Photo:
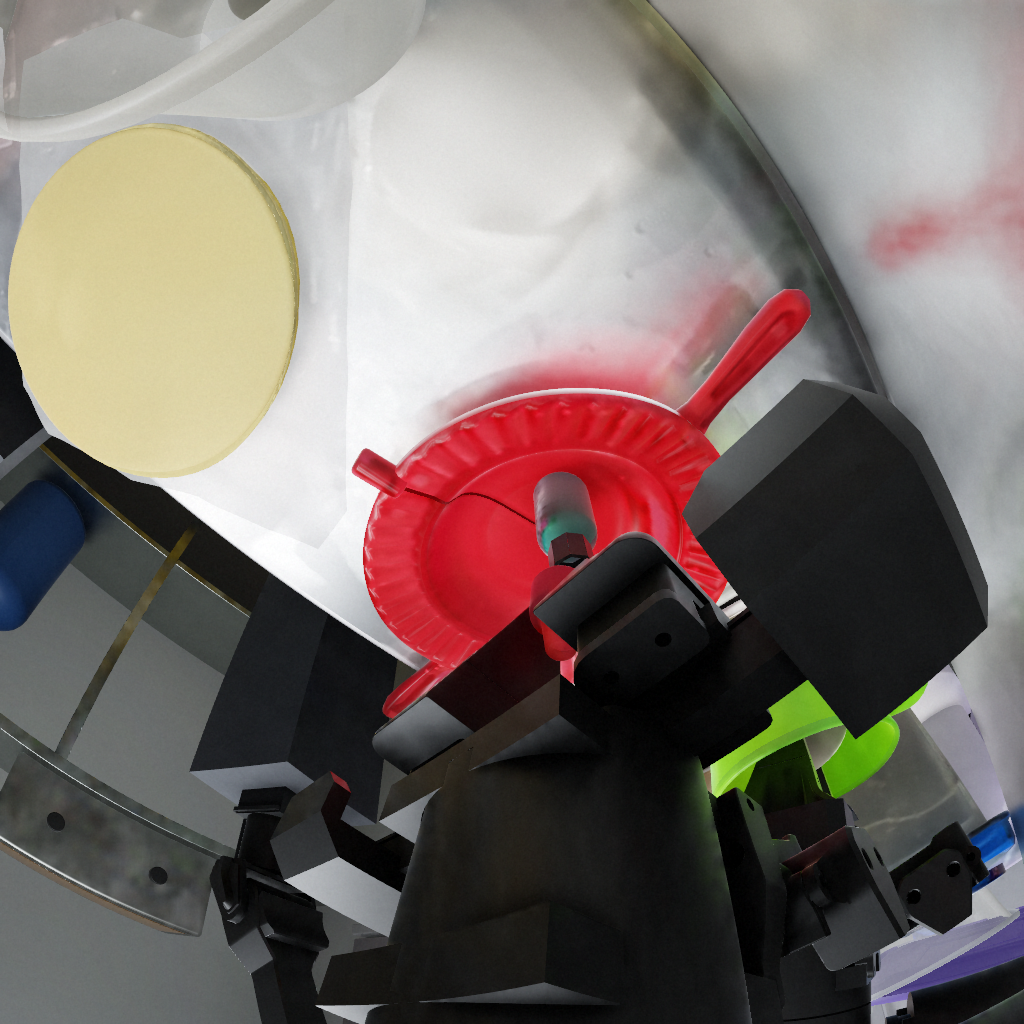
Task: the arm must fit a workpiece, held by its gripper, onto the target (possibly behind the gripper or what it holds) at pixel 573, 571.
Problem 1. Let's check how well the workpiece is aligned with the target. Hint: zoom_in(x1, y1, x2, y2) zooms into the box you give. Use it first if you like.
zoom_in(480, 540, 670, 730)
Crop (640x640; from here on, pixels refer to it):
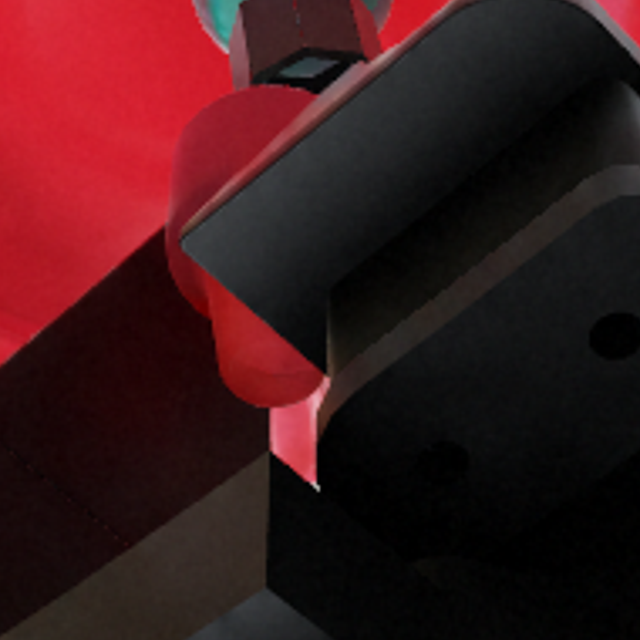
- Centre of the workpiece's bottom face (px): [275, 168]
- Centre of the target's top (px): [316, 107]
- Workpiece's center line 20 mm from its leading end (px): [280, 280]
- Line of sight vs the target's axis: 42 degrees
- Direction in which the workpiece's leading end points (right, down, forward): [0.06, -0.40, 0.91]
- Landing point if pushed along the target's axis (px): [264, 107]
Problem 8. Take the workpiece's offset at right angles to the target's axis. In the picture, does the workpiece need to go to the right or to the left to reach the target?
It needs to go to the right.
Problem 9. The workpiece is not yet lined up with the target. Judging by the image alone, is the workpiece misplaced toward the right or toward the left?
Toward the left
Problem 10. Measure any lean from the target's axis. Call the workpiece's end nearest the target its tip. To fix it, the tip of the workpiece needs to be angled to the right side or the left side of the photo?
It needs to be angled to the left side.
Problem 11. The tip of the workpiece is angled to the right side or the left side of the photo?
It is angled to the right side.
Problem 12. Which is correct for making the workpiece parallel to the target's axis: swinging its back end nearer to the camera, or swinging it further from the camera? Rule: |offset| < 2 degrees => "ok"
Further
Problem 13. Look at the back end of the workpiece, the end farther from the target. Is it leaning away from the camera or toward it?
Toward it
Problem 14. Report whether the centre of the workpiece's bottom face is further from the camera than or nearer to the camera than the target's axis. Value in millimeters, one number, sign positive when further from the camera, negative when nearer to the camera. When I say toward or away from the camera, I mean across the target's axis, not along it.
-1.4
